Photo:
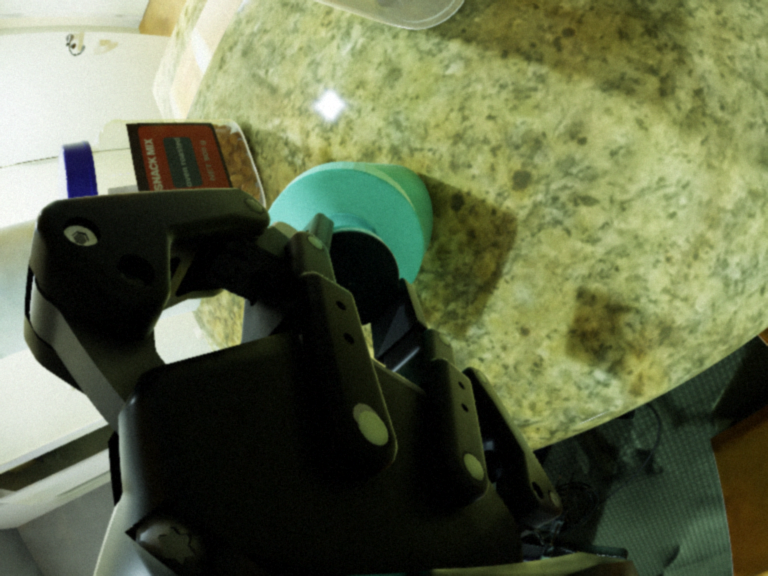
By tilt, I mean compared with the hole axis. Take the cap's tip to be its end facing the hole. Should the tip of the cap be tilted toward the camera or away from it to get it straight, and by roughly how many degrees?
Toward the camera, 11°
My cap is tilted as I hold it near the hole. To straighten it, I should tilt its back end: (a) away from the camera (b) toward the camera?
a
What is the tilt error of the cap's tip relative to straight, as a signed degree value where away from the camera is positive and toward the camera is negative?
+11°
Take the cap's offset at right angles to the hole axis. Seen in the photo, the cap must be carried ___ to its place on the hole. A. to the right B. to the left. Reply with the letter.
B
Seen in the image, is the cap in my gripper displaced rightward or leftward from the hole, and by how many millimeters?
Rightward, 3.3 mm
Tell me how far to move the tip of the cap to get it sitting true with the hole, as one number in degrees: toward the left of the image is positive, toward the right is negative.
-7°
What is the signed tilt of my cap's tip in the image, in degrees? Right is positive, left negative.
-7°
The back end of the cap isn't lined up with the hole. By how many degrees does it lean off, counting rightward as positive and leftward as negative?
+7°
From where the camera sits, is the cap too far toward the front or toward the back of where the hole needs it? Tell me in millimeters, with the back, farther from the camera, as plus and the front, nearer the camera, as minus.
-6.4 mm
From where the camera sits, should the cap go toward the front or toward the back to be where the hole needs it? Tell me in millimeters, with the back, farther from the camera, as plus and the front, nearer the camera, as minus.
+6.4 mm
